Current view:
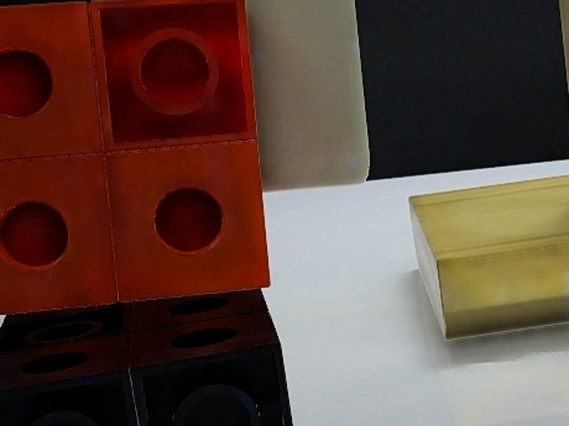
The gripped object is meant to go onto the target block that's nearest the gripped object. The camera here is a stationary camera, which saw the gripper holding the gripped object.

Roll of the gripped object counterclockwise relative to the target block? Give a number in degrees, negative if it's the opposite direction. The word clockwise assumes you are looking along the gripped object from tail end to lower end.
-1

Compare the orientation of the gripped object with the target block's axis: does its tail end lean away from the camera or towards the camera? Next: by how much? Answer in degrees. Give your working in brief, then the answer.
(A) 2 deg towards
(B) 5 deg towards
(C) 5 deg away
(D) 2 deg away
If it were straight, the gripped object would be seen about 79° from end-on
It's seen about 84° from end-on
Its tail end leans 84 - 79 = 5° away from the camera, so its lower end points towards the camera
So: C

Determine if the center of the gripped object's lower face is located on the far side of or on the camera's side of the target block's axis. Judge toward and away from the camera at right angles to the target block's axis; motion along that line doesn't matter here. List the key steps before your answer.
Lower end at (128, 278), target block at (131, 316)
Gap along the axis ≈ 5.1 mm
Pushed straight on, it lands at (133, 311)
Its miss has a component of 4.9 px away from the camera
Scale that way ≈ 1.53 px/mm
Offset = 4.9 / 1.53 = 3.2 mm
So: far side

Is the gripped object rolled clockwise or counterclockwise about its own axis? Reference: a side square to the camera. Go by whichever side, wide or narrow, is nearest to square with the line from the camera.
clockwise

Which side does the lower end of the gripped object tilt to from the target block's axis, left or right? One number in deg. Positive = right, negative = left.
-4

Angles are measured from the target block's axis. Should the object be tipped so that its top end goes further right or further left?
left

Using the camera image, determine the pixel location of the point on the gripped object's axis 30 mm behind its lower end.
(107, 73)

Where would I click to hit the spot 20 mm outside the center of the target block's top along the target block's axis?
(109, 181)

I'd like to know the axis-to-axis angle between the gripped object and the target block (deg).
6 deg
